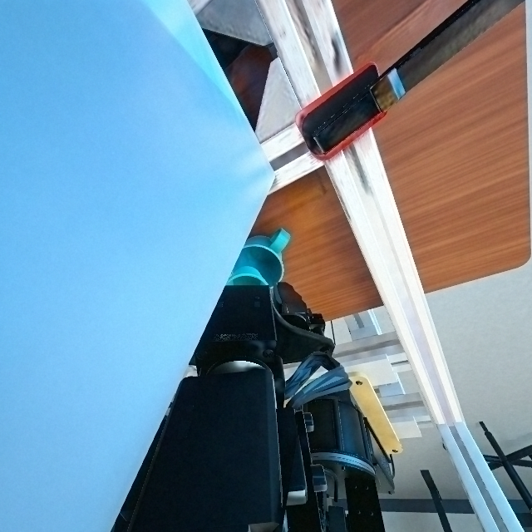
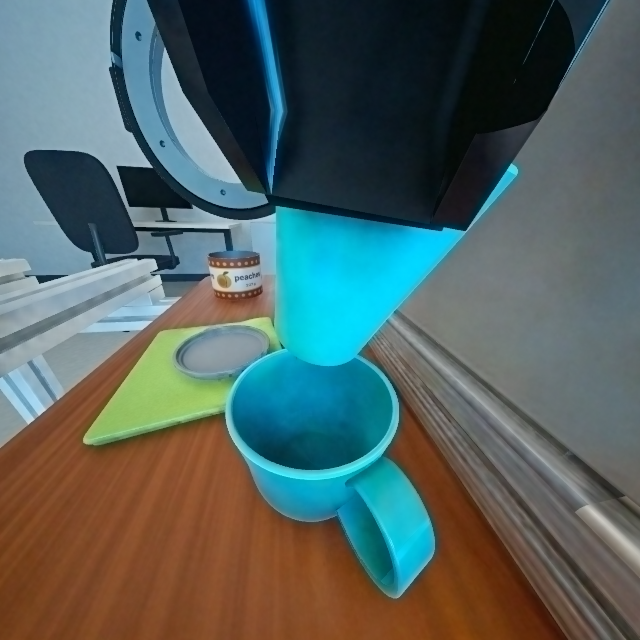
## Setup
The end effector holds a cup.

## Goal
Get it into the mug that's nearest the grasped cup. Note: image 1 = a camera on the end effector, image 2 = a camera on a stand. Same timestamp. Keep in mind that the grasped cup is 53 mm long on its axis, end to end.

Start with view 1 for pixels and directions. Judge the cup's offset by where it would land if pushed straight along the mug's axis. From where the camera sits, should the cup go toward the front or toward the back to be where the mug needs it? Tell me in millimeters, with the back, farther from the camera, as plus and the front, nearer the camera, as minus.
-2 mm
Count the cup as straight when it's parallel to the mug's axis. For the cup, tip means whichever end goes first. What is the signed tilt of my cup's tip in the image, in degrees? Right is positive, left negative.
-5°
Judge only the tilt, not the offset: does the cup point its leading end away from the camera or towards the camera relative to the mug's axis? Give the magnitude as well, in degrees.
Away, 21 degrees
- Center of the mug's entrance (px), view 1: x=256, y=269
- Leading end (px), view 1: x=246, y=280
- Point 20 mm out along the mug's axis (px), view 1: x=252, y=280
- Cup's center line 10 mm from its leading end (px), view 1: x=246, y=283
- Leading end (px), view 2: x=318, y=330
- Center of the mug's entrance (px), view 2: x=313, y=388
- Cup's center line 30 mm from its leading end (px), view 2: x=350, y=248
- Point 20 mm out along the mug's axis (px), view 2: x=314, y=339
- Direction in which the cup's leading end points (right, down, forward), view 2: [-0.26, 0.70, 0.66]
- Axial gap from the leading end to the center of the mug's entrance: 20 mm
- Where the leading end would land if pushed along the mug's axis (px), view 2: x=317, y=377
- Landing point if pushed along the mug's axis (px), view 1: x=250, y=269
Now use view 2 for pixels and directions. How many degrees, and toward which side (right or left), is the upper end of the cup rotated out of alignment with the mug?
14° to the right
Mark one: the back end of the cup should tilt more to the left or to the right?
left
